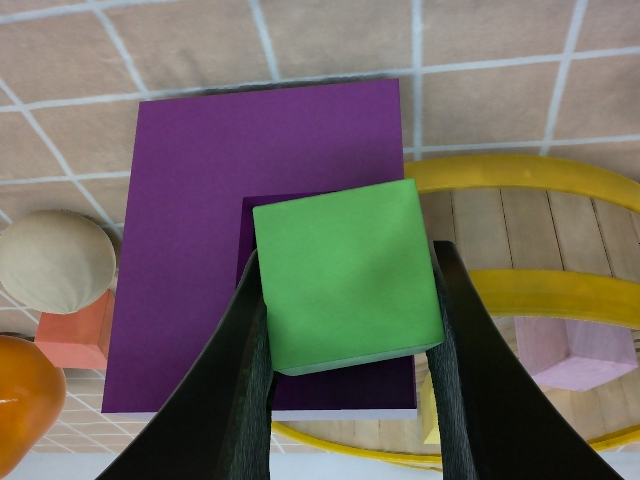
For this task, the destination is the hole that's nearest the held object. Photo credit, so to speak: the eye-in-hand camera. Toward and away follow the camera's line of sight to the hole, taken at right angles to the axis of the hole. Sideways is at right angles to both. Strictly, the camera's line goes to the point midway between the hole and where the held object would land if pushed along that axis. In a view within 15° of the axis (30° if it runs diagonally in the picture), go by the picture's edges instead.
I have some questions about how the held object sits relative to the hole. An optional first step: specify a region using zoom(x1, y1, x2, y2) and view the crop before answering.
zoom(180, 100, 560, 480)
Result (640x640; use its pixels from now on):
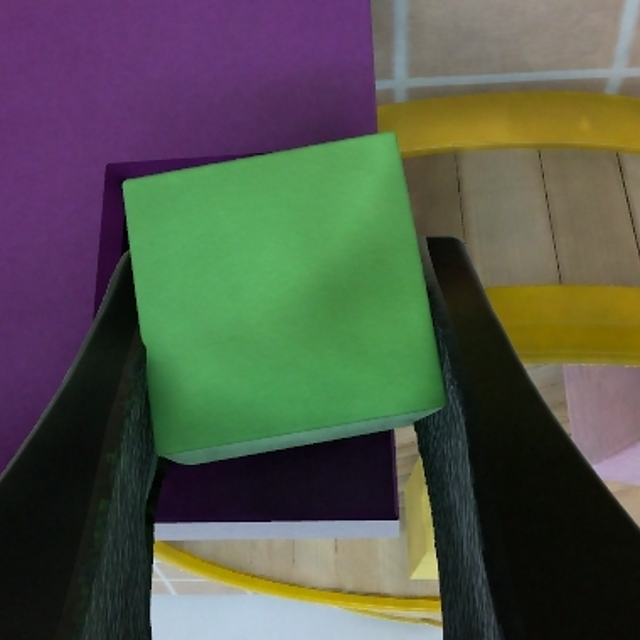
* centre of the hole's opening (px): [205, 255]
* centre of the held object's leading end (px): [286, 332]
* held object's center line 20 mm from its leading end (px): [284, 308]
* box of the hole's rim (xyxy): [90, 149, 322, 366]
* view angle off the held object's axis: 9°
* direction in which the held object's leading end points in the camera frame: [0.06, 0.25, 0.97]
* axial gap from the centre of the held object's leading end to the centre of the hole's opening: 6.3 mm
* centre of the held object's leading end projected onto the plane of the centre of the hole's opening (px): [290, 342]
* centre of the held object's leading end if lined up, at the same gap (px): [198, 242]
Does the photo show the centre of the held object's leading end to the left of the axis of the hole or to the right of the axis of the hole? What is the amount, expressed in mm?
6.1 mm right
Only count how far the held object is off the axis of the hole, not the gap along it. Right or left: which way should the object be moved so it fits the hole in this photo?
left
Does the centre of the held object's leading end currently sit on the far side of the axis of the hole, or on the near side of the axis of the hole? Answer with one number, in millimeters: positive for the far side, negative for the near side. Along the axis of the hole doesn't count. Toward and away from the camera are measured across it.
-19.5
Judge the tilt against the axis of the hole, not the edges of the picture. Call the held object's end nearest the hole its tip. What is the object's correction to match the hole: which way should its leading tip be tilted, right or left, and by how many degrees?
Right, 2 degrees
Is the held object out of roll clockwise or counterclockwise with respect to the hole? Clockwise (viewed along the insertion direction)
counterclockwise
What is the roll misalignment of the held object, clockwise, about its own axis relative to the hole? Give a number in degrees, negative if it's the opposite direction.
-9
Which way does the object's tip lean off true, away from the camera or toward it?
Away
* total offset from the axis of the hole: 20.5 mm
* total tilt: 8°
